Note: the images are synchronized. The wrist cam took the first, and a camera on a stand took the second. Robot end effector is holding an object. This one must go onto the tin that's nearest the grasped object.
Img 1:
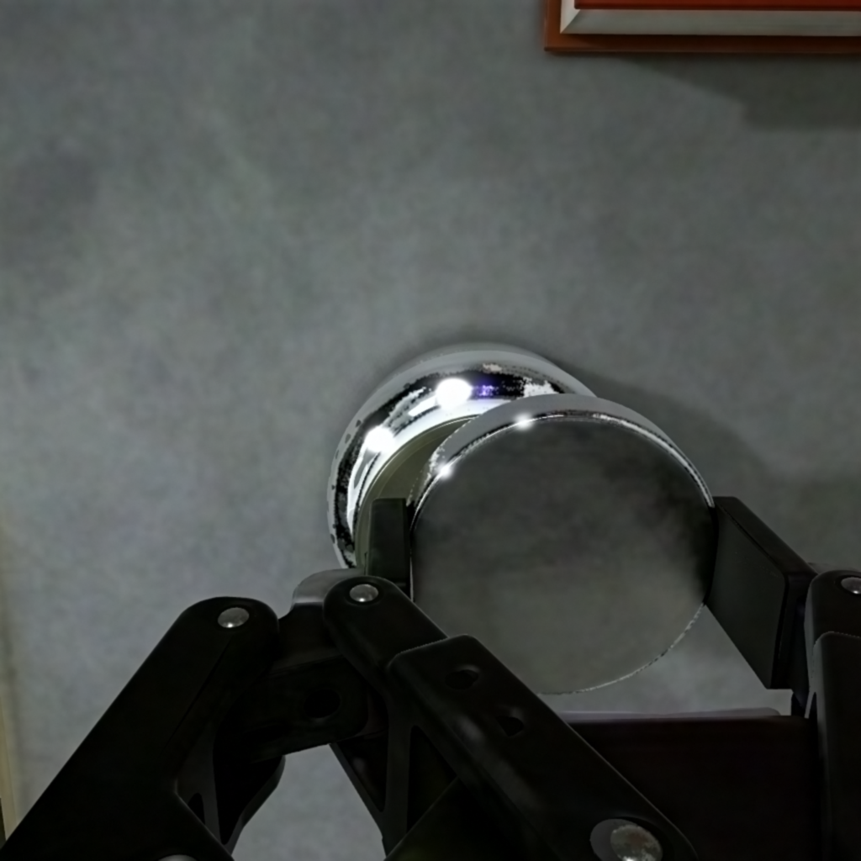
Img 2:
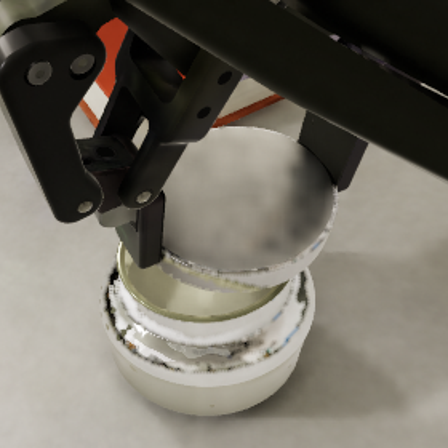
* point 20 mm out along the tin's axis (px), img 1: [499, 586]
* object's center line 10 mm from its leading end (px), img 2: [231, 198]
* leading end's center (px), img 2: [227, 216]
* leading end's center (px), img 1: [551, 536]
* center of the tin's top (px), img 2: [201, 250]

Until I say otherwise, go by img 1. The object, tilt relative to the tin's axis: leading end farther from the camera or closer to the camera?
closer

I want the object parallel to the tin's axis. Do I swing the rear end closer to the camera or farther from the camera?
closer

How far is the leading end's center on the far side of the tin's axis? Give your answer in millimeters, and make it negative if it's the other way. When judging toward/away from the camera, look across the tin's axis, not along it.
-1.1

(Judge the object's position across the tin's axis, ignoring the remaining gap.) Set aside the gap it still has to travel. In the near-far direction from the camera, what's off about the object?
It's too near the camera.
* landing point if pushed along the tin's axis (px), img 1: [547, 526]
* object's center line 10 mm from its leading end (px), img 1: [560, 559]
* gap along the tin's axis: 6.0 mm
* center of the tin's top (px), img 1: [491, 548]
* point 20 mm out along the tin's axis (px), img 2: [202, 213]
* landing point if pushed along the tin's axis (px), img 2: [226, 227]

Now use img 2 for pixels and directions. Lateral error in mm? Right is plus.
7.9 mm

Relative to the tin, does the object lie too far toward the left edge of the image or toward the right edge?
It lies too far toward the right edge.
